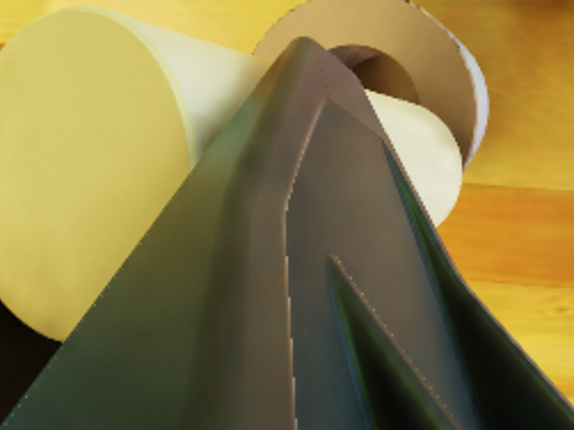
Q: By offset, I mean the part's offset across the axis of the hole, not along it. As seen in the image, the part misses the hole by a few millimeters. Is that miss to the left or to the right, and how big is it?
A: To the right, 9.9 mm
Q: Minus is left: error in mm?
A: 9.9 mm
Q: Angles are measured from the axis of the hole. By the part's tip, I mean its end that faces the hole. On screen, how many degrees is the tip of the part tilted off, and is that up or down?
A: 6°, down
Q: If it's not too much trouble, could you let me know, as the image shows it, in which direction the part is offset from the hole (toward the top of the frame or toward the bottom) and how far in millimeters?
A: Toward the bottom of the frame, 11.8 mm
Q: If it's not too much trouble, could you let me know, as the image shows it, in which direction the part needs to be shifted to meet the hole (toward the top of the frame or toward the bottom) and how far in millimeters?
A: Toward the top of the frame, 11.8 mm
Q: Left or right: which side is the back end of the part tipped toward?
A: Left
